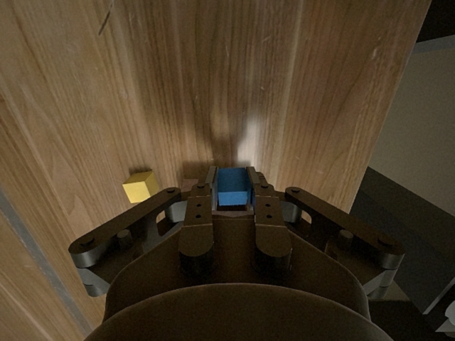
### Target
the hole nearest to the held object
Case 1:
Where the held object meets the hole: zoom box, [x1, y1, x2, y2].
[190, 140, 290, 240]
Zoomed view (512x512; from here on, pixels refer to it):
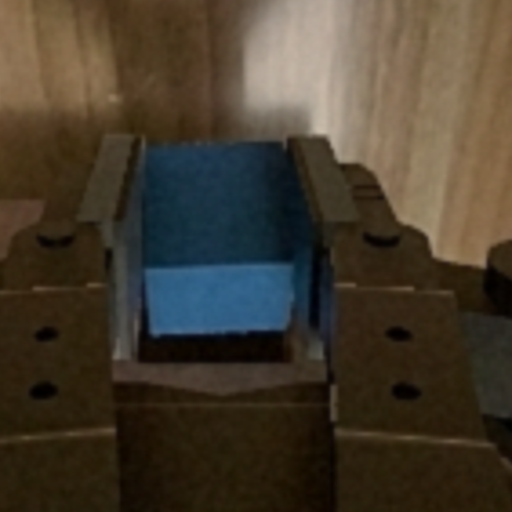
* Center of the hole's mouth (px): [211, 294]
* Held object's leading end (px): [215, 272]
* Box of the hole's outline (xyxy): [131, 232, 293, 363]
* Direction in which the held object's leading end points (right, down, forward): [0.01, 0.58, 0.82]
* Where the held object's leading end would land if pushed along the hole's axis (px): [215, 280]
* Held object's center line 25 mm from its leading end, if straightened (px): [218, 190]
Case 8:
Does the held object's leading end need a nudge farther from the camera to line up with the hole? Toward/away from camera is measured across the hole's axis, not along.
No
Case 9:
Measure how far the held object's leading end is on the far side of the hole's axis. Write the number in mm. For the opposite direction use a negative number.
3.1
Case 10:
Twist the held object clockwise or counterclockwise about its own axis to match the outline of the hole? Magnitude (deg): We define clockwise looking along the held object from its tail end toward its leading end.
Clockwise, 2°
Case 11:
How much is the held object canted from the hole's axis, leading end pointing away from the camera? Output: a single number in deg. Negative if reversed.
5
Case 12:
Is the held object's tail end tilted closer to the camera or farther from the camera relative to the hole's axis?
Closer
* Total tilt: 5°
